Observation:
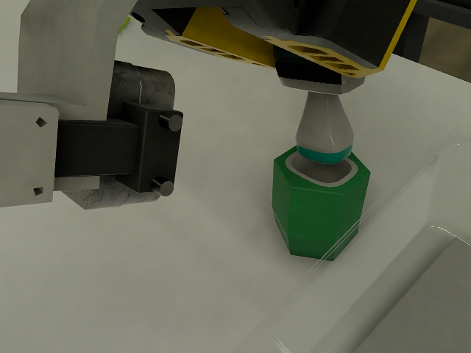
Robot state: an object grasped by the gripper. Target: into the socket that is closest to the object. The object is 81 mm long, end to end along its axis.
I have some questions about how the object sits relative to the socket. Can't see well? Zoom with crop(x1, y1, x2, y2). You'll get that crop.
crop(250, 70, 410, 230)
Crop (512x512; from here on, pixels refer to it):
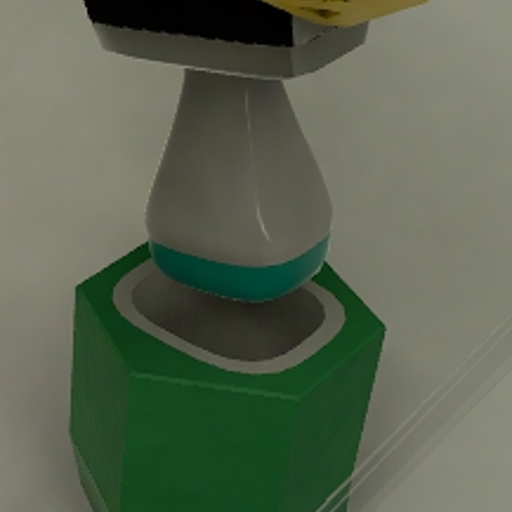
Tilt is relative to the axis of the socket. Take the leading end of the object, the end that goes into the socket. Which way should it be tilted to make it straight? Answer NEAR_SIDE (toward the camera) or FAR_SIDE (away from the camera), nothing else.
FAR_SIDE
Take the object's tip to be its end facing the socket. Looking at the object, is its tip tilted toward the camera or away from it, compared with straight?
toward
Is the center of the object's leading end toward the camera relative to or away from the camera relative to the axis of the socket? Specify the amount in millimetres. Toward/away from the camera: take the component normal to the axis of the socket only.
5.2 mm away
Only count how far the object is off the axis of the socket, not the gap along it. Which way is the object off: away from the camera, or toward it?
away
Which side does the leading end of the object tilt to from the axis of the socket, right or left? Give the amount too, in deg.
9° right
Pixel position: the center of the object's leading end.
[239, 275]
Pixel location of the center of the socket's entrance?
[227, 303]
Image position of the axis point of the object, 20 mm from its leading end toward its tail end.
[234, 161]
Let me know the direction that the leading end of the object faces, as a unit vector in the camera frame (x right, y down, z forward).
[0.15, 0.85, 0.50]
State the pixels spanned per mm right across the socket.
6.4
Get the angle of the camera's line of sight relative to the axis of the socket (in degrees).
55
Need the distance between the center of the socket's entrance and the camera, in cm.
20.3 cm
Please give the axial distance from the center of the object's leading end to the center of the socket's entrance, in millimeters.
2.2
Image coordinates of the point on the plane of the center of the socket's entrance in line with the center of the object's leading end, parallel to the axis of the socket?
[237, 286]
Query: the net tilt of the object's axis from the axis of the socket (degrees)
10
